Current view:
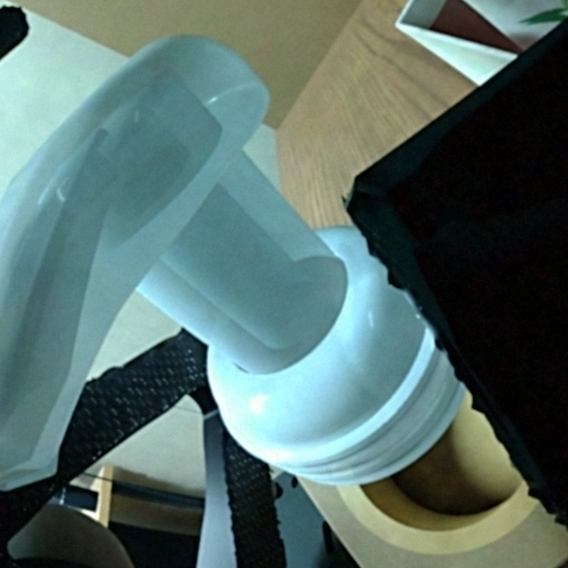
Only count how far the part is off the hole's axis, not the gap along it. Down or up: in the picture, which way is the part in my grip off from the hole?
up
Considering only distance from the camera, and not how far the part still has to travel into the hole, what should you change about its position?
Move it closer to the camera
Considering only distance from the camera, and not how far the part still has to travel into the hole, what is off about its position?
It is too far from the camera
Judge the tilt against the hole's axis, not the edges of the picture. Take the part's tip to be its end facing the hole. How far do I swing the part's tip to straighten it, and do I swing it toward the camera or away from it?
6.6°, away from the camera
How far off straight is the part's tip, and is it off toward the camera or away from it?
6.6°, toward the camera
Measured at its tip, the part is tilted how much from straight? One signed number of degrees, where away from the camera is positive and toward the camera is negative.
-6.6°
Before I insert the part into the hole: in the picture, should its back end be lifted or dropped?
Dropped
